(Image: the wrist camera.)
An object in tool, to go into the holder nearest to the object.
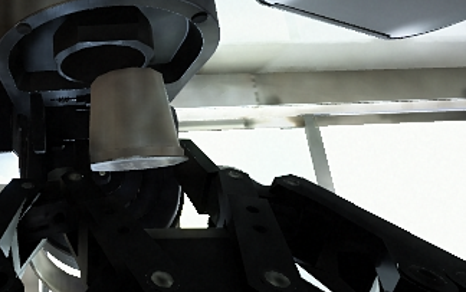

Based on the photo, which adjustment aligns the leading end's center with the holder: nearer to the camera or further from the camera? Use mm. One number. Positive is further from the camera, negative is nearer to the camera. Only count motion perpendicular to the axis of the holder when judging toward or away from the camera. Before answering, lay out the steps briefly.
Leading end at [126, 81], holder at [102, 64]
Gap along the axis ≈ 12.7 mm
Pushed straight in, it lands at [123, 59]
Its miss has a component of 2.8 px nearer to the camera
Scale that way ≈ 0.83 px/mm
Offset = 2.8 / 0.83 = 3.4 mm
Answer: 3.4
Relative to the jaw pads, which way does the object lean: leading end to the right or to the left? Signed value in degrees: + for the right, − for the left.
-3
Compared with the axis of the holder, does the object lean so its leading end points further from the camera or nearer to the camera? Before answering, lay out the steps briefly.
If it were straight, the object would be seen about 67° from end-on
It's seen about 69° from end-on
Its back end leans 69 - 67 = 2° further from the camera, so its leading end points nearer to the camera
Answer: nearer
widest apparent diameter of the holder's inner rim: 84 px
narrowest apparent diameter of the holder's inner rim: 37 px
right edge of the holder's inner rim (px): [145, 58]
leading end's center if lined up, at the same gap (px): [104, 86]
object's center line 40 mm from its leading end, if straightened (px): [134, 156]
